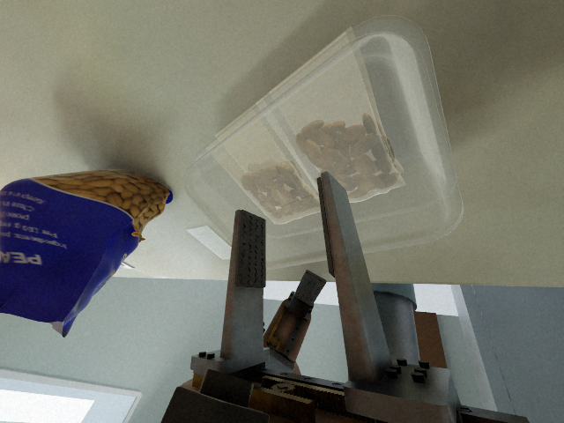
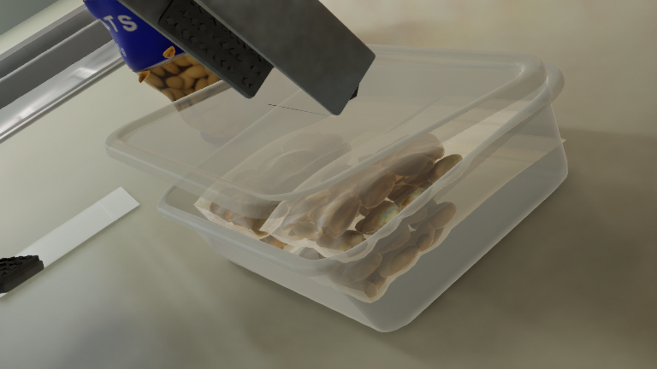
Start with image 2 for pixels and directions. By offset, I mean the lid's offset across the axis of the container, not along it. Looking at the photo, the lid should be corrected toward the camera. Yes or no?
Yes
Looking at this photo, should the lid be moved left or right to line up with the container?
It should be moved right.
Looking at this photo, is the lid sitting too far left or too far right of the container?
It's sitting too far left.
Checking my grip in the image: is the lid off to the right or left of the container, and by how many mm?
Left, 4.3 mm
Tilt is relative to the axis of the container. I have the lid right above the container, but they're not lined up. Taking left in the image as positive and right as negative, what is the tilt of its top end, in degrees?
-11.1°
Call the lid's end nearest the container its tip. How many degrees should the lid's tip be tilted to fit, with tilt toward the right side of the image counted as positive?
11.1°
